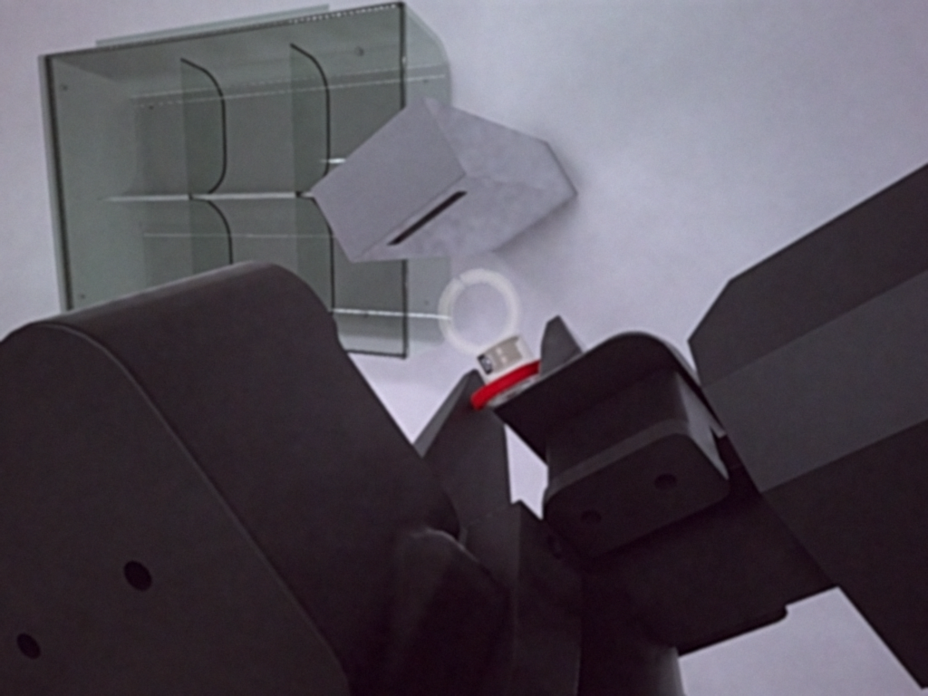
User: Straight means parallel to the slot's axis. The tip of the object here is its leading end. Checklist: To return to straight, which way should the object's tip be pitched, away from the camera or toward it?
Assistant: The tip should be pitched 7° toward the camera.

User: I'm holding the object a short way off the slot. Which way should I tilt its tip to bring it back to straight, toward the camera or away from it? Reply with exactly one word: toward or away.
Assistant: toward

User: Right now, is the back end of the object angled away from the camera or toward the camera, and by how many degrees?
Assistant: Toward the camera, 7 degrees
